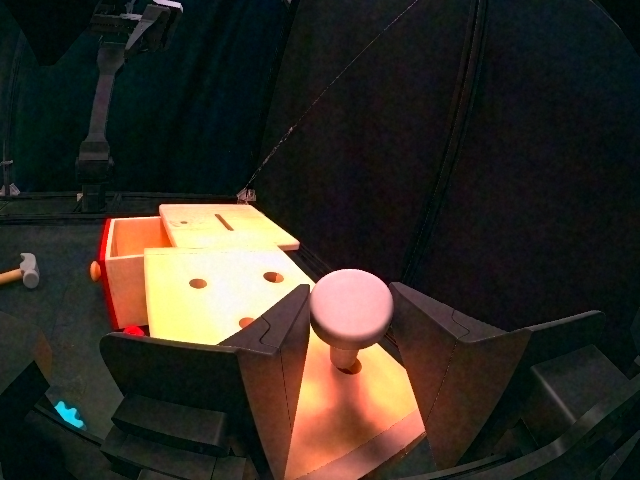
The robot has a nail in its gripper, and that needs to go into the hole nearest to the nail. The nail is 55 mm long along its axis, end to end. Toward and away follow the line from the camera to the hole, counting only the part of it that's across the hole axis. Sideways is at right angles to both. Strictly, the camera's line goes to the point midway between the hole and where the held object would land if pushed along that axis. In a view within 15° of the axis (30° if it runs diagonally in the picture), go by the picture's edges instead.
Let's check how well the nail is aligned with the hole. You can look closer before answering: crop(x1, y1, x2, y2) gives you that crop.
crop(270, 250, 400, 380)
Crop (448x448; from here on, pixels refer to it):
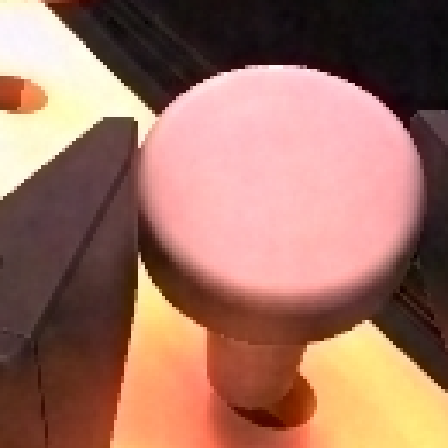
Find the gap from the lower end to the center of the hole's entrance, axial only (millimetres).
4.5 mm
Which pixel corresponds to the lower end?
[251, 368]
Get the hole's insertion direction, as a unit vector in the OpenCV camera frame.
[-0.23, 0.91, 0.34]
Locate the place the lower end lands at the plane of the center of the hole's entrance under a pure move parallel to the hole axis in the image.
[243, 387]
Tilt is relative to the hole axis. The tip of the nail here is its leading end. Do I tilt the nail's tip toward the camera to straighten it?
Yes.
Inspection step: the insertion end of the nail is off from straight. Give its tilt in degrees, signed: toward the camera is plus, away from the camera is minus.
-25.7°
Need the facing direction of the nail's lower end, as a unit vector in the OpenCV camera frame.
[0.00, 0.73, 0.68]
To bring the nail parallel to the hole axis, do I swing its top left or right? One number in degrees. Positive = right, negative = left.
4.5
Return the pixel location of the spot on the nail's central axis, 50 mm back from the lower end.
[279, 197]
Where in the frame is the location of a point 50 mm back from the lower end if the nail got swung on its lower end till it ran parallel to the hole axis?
[356, 97]
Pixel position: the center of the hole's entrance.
[269, 392]
